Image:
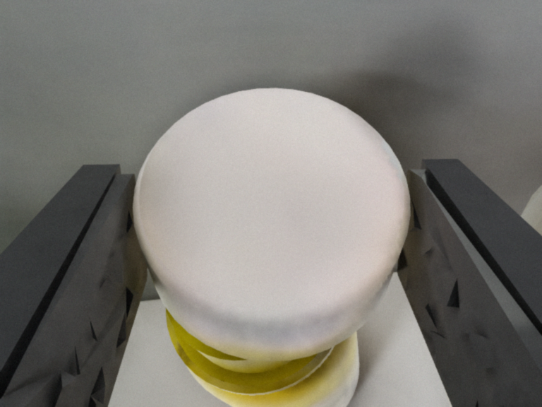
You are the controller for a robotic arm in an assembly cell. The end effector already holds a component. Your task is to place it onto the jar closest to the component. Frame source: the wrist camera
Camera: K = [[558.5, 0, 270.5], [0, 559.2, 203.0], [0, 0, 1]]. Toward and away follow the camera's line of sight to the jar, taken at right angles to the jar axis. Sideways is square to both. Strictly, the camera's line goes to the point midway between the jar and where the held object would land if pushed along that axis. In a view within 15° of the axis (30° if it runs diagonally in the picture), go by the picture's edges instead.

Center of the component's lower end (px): [271, 244]
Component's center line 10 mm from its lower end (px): [271, 204]
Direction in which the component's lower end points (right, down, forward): [0.00, 0.53, 0.85]
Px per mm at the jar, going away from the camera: 5.8
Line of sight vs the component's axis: 28 deg
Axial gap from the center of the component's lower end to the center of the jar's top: 16.1 mm
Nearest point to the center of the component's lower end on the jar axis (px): [216, 237]
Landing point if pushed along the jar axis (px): [287, 284]
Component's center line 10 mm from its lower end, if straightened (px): [258, 211]
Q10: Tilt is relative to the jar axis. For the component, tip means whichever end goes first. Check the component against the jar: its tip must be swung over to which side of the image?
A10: Right
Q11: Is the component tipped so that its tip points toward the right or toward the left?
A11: Its tip points toward the left.
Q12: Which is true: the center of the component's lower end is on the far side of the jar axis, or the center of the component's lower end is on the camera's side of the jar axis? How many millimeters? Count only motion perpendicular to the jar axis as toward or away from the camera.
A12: 4.6 mm to the camera's side
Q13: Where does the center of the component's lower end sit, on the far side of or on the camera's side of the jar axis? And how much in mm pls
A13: 4.6 mm to the camera's side
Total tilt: 10 deg
